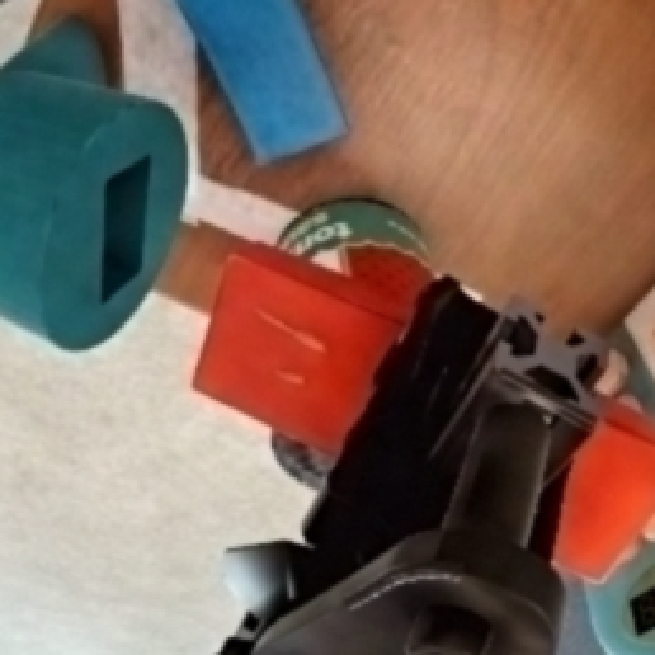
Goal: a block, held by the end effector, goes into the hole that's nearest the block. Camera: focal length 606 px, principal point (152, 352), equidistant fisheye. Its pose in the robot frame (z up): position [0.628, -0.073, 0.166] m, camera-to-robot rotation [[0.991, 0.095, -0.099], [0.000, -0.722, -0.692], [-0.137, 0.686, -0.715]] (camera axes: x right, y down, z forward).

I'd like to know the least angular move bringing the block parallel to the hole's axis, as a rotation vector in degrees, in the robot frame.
[1, 2, -1]
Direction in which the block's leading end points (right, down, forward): [-0.84, -0.40, 0.37]
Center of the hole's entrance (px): (125, 230)
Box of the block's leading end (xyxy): [188, 238, 257, 389]

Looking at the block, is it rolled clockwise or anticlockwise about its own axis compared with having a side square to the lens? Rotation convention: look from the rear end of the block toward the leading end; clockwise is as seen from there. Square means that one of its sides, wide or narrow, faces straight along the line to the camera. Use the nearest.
Anticlockwise
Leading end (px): (223, 313)
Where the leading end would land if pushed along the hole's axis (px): (98, 260)

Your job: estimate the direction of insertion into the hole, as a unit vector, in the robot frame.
[-0.92, 0.06, -0.40]

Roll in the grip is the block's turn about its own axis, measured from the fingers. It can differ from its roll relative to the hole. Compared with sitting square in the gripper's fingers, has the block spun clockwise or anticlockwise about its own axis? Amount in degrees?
Clockwise, 25.8°

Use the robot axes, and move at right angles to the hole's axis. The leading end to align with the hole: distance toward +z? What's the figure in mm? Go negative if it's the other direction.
-9.1
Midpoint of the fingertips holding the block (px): (436, 376)

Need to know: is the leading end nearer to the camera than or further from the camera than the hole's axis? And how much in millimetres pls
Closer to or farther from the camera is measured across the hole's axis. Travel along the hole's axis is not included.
Nearer, 6.3 mm

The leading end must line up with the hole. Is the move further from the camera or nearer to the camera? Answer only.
Further

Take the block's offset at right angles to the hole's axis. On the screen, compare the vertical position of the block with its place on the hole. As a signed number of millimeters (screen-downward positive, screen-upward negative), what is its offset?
+8.0 mm

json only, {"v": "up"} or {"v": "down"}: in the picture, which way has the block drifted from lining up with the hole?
{"v": "down"}
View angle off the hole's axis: 63.4°

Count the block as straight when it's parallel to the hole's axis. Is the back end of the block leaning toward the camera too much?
Yes
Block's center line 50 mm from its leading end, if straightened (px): (467, 423)
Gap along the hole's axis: 28.9 mm

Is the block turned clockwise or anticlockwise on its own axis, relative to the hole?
Clockwise

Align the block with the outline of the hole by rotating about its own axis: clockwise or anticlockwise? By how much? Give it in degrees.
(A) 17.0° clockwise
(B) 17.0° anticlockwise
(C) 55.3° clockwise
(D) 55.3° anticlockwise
B

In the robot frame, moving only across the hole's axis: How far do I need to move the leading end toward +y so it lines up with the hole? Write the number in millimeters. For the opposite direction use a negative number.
+2.0
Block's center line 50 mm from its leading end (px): (468, 424)
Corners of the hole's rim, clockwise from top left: (105, 180), (151, 153), (141, 271), (100, 305)
